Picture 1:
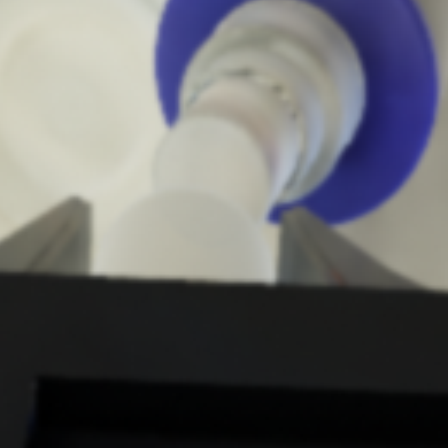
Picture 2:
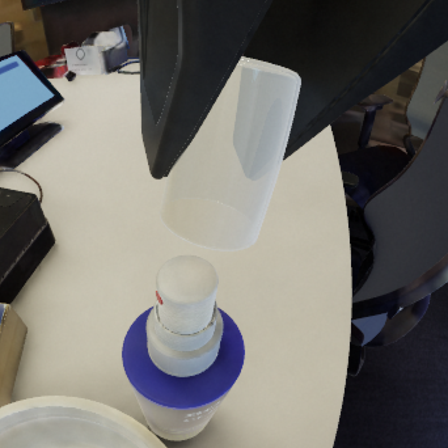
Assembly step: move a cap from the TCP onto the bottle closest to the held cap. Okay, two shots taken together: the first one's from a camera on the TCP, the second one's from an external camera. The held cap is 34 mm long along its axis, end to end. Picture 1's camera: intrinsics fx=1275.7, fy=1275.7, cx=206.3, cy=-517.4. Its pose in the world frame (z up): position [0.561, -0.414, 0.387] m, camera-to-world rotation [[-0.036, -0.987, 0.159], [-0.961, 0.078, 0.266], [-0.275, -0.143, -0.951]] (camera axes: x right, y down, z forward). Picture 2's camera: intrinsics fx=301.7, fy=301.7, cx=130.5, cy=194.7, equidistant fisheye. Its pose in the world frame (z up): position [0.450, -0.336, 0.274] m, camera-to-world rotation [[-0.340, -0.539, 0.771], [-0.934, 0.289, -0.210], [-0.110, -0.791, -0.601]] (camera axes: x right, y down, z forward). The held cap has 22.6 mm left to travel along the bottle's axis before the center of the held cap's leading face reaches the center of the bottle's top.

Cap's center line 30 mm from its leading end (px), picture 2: x=242, y=81
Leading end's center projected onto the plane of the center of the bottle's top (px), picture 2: x=203, y=282
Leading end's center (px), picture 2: x=209, y=221
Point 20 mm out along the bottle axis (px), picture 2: x=189, y=224
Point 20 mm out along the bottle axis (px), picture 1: x=165, y=245
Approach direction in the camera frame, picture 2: [0.11, 0.79, 0.60]
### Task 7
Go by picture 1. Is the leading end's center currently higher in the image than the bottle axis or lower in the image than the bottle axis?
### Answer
Lower
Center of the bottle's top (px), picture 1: x=209, y=183
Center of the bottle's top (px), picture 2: x=187, y=277
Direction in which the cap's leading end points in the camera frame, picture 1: [0.00, 0.26, 0.97]
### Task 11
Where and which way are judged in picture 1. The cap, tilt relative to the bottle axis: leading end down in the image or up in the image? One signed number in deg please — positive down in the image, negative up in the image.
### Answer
7
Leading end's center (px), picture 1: x=183, y=288
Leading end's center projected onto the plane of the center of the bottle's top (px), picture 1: x=232, y=212
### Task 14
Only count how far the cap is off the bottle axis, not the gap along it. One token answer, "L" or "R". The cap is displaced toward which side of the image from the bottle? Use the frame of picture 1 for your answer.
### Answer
R
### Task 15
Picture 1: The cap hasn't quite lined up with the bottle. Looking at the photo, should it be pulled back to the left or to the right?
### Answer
It should be pulled back to the left.
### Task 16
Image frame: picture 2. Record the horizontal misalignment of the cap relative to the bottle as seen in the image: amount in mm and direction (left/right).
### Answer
4.5 mm right
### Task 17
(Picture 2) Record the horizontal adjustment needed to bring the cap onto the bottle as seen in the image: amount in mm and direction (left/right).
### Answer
4.5 mm left
